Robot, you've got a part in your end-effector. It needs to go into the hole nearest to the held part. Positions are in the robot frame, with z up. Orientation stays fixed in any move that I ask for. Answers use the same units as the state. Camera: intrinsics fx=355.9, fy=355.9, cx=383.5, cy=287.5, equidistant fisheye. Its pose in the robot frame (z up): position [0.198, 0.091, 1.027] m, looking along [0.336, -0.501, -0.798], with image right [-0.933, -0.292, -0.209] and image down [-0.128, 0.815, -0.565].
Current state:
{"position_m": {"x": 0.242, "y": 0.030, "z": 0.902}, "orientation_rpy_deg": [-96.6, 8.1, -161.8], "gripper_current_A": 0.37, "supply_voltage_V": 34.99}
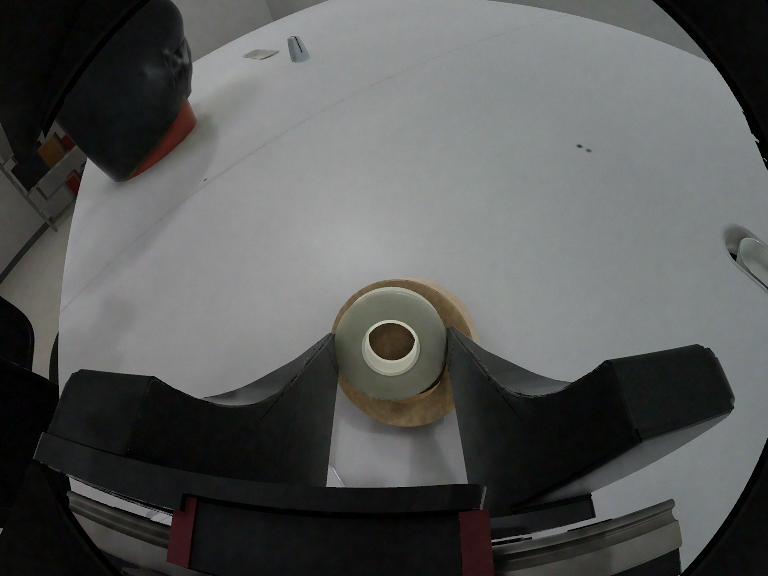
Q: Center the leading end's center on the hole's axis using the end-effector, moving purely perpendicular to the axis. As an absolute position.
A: {"x": 0.242, "y": 0.039, "z": 0.894}
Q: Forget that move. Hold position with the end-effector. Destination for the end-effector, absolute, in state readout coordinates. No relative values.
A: {"x": 0.242, "y": 0.030, "z": 0.902}
